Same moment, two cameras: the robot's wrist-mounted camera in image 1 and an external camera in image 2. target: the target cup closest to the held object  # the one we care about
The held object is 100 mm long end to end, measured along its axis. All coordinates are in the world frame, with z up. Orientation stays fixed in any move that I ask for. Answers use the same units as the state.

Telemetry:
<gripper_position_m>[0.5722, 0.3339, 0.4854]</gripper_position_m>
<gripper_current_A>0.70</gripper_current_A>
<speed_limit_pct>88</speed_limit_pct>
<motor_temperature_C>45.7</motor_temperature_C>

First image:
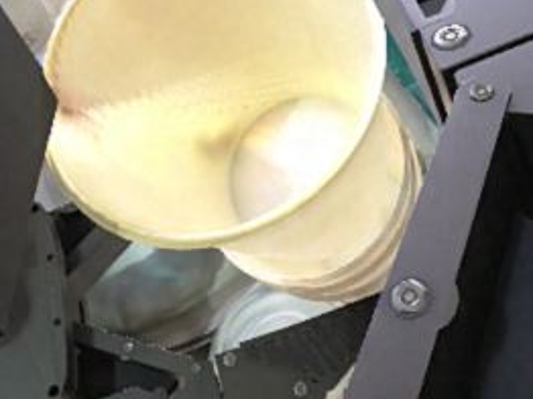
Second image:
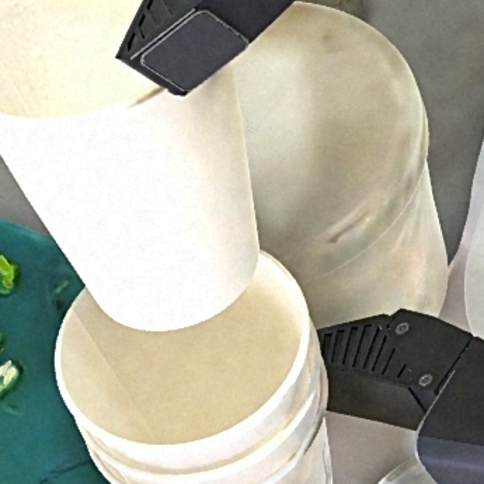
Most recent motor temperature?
45.7 C

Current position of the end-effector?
[0.5722, 0.3339, 0.4854]
